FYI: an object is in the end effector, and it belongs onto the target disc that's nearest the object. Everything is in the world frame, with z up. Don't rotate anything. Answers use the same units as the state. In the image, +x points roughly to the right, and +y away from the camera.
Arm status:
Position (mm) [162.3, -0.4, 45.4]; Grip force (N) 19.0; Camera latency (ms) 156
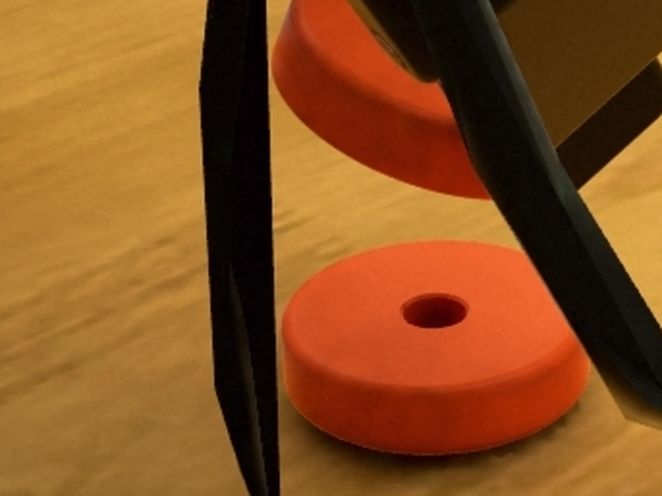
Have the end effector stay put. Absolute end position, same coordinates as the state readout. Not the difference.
[162.3, -0.4, 45.4]
